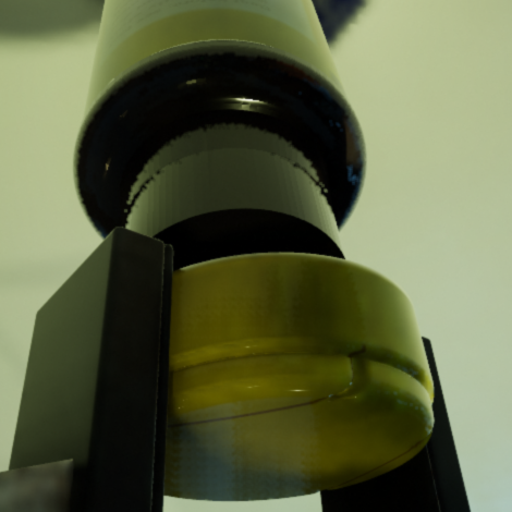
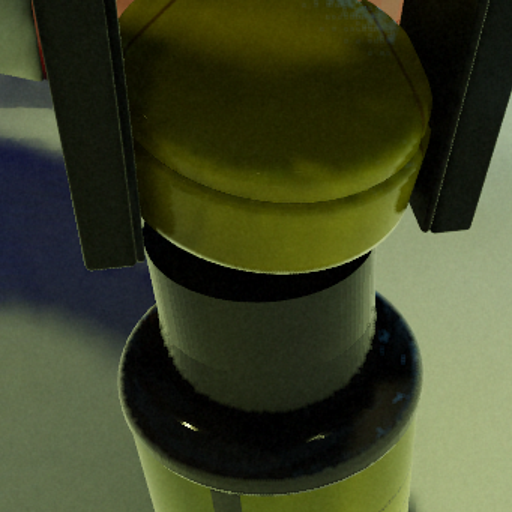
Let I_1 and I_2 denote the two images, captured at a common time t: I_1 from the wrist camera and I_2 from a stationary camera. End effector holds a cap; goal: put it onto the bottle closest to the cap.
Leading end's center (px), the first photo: (266,335)
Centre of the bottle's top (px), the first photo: (237,297)
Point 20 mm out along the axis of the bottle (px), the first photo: (247,418)
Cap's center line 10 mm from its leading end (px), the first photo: (270,408)
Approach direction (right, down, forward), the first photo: [-0.17, -0.63, 0.76]
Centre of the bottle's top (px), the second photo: (261,224)
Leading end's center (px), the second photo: (268,160)
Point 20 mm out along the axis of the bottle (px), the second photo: (248,91)
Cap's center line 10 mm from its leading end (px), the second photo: (273,100)
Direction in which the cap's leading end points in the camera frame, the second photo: [-0.19, 0.50, 0.85]
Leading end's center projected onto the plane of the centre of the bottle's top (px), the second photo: (272,211)
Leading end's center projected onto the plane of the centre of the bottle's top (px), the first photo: (261,290)
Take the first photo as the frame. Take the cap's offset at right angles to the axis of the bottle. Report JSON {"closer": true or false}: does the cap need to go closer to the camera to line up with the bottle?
{"closer": false}
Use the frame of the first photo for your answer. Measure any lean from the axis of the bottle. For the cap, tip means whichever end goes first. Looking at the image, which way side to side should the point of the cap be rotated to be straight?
Left
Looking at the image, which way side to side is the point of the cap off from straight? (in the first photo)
Right
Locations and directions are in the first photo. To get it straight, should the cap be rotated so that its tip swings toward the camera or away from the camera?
Away from the camera
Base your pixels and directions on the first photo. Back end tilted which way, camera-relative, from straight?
Away from the camera.
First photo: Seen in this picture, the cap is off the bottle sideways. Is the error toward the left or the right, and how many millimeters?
Toward the right, 3.5 mm
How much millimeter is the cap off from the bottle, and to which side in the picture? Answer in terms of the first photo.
3.5 mm to the right
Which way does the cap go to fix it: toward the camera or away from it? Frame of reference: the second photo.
Toward the camera, 3.1 mm.
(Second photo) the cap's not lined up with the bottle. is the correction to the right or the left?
to the left
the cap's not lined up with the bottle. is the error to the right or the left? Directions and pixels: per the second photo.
to the right
